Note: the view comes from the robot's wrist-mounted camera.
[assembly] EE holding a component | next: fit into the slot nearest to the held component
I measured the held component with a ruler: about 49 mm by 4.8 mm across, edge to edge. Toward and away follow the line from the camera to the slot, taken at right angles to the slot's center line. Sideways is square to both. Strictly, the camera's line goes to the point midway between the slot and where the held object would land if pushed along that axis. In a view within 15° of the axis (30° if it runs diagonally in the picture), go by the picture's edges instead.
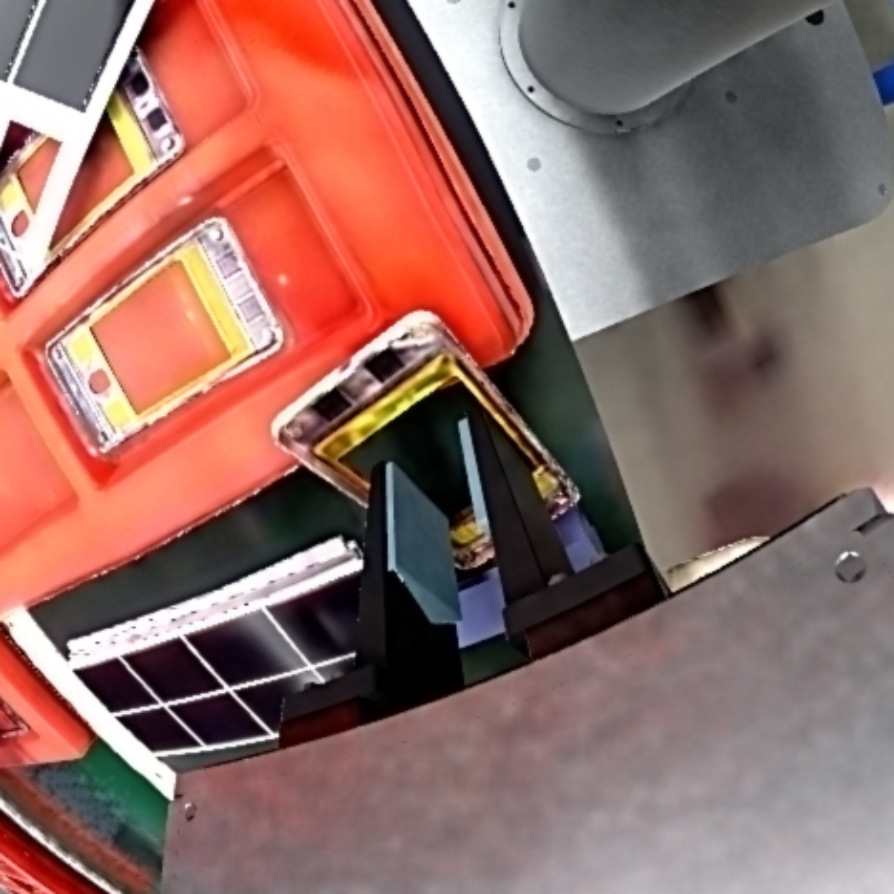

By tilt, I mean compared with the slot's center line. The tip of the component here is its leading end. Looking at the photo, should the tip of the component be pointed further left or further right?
It should be pointed further left.
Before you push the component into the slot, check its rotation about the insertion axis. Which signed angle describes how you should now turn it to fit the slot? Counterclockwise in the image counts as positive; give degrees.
-7°
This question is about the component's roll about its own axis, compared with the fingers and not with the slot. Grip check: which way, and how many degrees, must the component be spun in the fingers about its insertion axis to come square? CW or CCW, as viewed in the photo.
CW 6°
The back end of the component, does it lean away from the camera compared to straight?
No
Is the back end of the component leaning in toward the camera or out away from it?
toward
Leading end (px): [521, 532]
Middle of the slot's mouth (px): [478, 563]
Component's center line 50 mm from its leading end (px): [445, 465]
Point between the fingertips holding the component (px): [453, 472]
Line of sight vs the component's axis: 34 degrees
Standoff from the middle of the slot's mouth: 10.0 mm
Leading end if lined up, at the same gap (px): [466, 551]
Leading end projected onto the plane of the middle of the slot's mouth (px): [531, 545]
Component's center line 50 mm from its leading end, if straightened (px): [456, 448]
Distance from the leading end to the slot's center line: 21.4 mm
